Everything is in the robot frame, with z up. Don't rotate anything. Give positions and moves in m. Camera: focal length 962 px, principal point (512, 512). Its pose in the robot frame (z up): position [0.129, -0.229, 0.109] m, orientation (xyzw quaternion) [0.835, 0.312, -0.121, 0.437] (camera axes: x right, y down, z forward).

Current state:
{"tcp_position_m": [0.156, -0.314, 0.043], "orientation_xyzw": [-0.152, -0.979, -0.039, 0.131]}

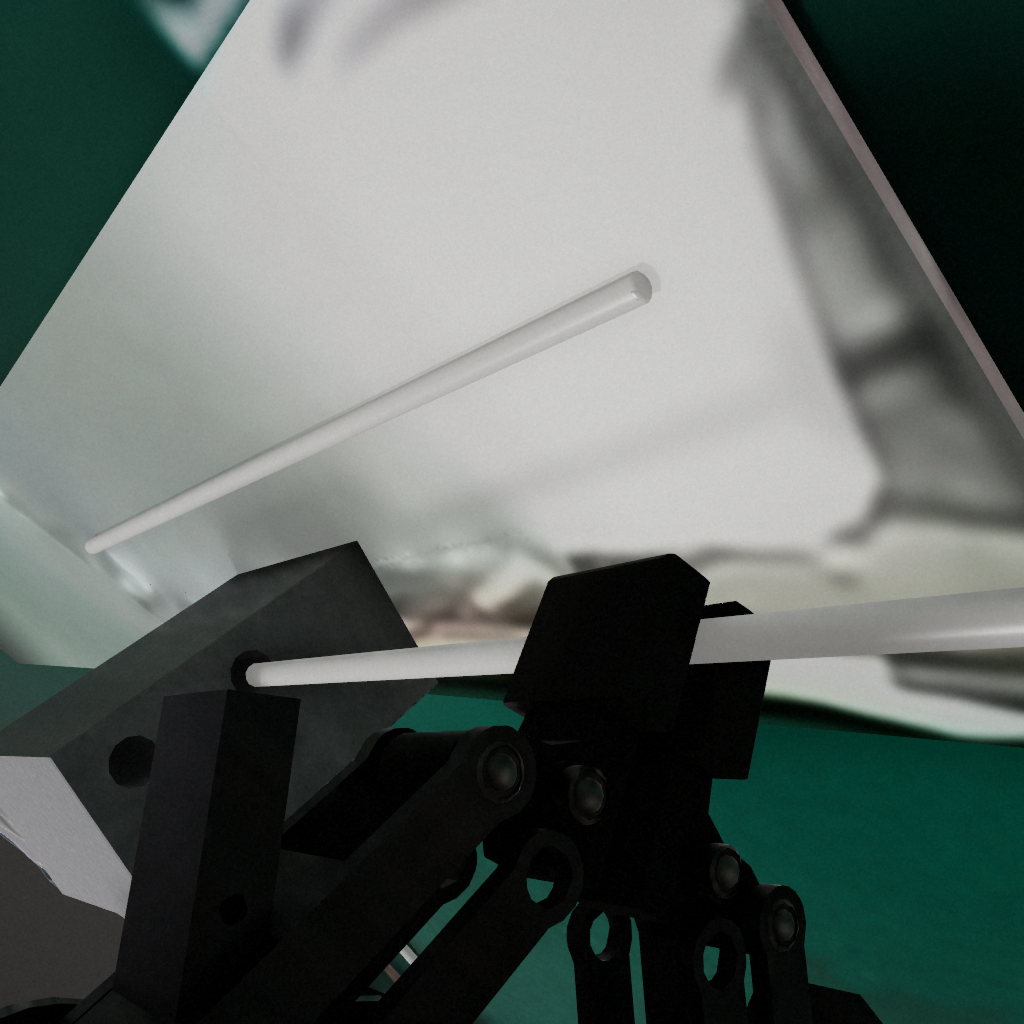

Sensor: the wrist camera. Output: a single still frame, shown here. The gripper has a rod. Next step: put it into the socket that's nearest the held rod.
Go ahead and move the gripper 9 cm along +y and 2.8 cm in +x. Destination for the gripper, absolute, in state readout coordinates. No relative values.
[0.184, -0.224, 0.043]
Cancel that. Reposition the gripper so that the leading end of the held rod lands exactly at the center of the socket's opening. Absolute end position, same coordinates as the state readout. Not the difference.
[0.155, -0.315, 0.043]
